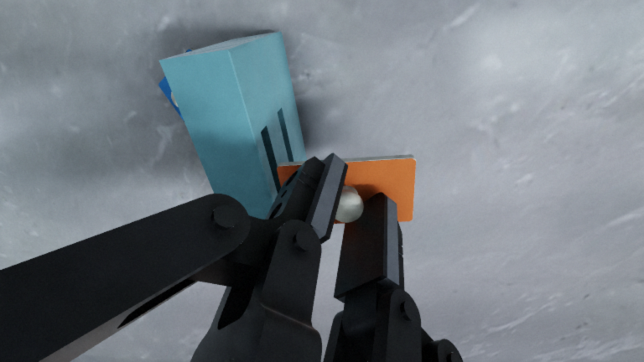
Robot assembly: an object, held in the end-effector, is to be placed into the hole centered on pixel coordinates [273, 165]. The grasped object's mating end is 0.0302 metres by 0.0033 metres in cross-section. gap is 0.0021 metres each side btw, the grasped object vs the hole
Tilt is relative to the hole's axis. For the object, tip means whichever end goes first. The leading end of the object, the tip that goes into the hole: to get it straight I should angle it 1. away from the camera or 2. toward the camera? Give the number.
1
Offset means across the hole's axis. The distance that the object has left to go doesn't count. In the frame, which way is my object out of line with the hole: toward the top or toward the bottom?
bottom
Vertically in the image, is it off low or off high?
Low
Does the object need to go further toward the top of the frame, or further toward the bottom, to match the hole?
Further toward the top
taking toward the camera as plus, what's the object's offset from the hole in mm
+3.4 mm
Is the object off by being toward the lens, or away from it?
Toward the lens, 3.4 mm.
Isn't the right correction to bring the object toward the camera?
No
